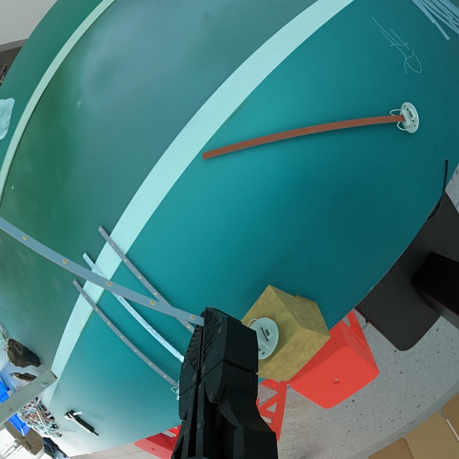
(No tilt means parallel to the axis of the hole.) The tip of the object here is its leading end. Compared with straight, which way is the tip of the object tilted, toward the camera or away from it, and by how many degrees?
Away from the camera, 5°
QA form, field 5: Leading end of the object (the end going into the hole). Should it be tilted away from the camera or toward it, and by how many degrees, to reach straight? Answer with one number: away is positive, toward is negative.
-5°
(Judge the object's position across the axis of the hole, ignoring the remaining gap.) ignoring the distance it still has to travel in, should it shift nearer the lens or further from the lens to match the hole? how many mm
further from the lens, 19.4 mm
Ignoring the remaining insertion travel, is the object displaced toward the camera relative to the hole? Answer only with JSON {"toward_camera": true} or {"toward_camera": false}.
{"toward_camera": true}
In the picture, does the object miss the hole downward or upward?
It misses downward in the picture.
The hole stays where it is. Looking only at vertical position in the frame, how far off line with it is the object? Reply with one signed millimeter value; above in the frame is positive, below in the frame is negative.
-4.1 mm
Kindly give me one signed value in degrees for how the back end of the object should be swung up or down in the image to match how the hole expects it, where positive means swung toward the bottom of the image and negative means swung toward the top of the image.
-2°
